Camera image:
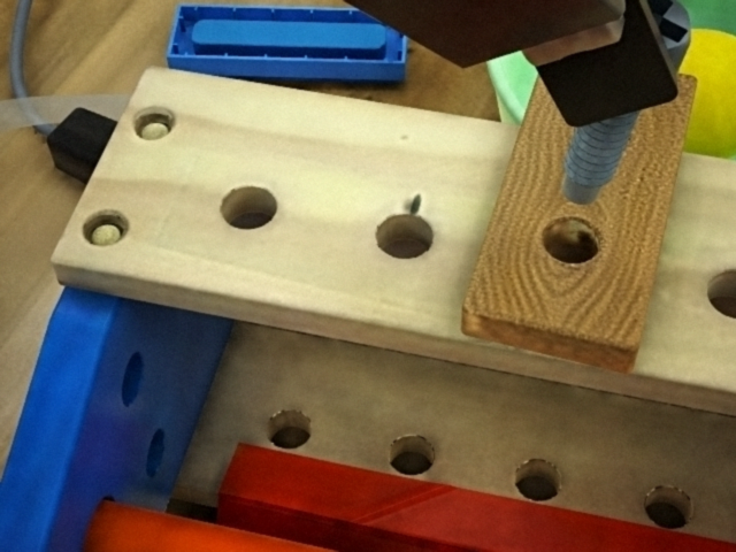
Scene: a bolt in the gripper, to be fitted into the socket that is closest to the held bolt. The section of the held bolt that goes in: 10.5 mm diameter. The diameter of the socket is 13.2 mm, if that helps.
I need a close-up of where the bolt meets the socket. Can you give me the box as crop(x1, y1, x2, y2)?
crop(450, 120, 670, 340)
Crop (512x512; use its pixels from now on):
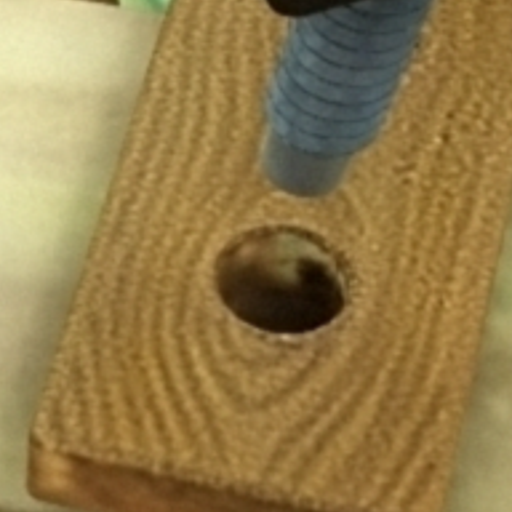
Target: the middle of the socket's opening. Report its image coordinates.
(283, 279)
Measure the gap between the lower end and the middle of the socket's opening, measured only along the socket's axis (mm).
17.4 mm
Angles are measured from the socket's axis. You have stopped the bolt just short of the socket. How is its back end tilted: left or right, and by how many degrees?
Right, 8°
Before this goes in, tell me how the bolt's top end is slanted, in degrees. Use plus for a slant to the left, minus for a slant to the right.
-8°
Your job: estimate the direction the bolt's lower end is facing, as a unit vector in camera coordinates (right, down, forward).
[-0.11, 0.57, 0.81]
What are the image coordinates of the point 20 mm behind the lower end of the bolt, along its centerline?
(355, 27)
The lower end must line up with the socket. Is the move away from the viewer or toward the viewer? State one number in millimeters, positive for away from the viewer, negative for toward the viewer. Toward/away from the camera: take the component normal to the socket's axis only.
0.1
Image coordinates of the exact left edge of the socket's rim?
(217, 268)
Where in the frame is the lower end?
(301, 166)
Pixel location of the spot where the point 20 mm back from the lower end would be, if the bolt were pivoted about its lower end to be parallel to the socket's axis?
(326, 21)
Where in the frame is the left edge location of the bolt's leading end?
(258, 155)
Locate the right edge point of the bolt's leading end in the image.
(344, 176)
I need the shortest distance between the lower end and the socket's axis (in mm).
0.2 mm
